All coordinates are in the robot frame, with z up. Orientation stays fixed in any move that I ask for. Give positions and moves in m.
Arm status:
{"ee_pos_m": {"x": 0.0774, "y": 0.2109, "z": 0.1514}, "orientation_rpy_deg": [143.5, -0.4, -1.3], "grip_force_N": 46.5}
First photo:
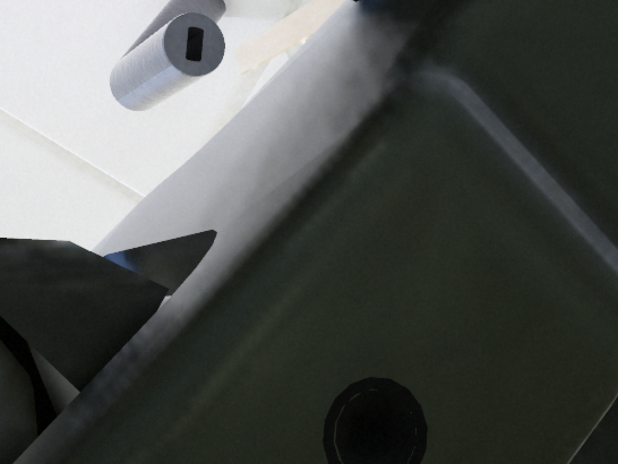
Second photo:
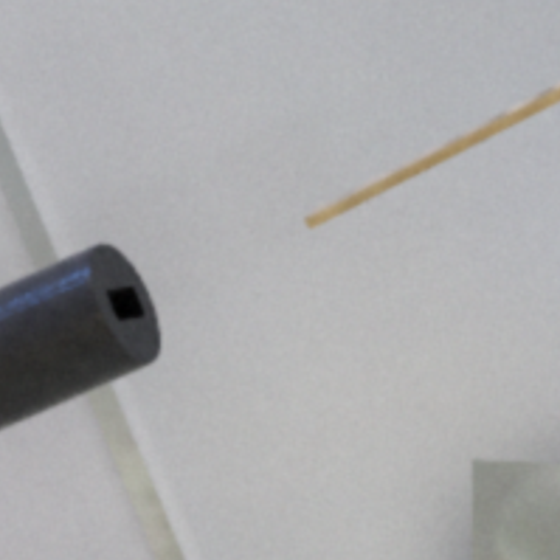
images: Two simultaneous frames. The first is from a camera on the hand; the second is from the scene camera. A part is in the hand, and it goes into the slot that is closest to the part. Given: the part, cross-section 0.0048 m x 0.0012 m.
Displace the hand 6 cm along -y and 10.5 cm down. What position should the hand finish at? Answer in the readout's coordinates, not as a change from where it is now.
{"x": 0.0774, "y": 0.1509, "z": 0.0464}
